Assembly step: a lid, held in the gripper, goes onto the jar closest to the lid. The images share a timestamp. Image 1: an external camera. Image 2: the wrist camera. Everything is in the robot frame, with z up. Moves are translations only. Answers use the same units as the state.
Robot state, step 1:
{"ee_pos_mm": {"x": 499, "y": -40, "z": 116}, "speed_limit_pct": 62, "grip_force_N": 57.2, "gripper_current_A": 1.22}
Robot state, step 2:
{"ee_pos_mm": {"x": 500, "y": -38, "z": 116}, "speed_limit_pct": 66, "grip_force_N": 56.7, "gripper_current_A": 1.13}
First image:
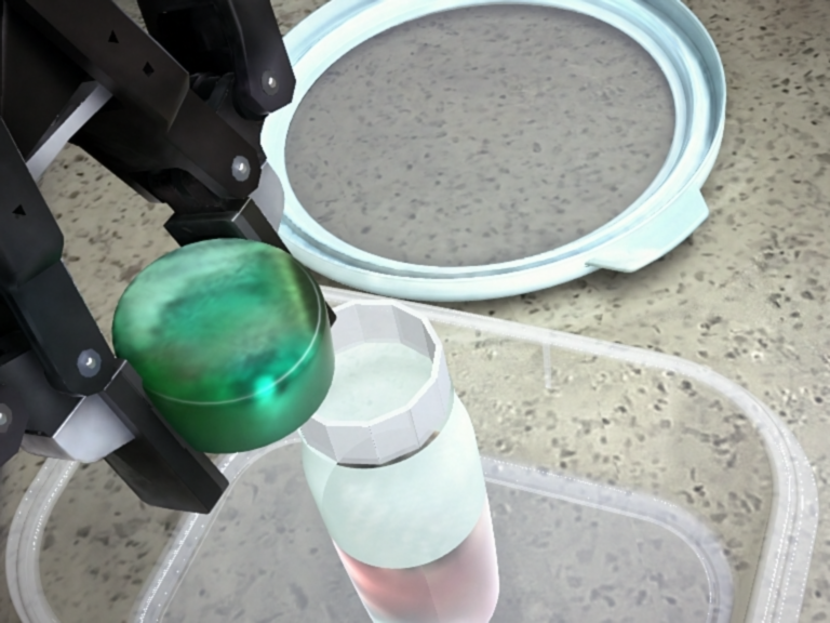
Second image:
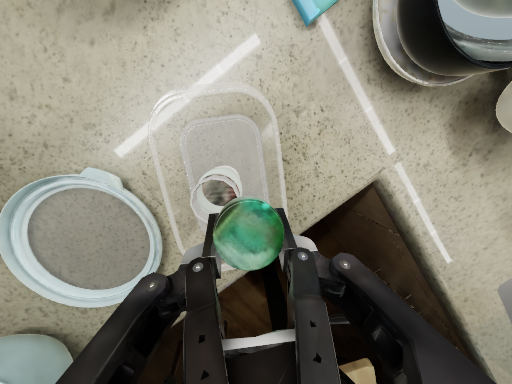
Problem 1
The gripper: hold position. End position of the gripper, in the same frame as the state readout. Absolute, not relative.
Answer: {"x": 500, "y": -38, "z": 116}
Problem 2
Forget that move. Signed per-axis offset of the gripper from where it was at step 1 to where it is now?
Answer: {"x": 1, "y": 2, "z": 0}
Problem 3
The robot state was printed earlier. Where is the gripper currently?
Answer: {"x": 500, "y": -38, "z": 116}
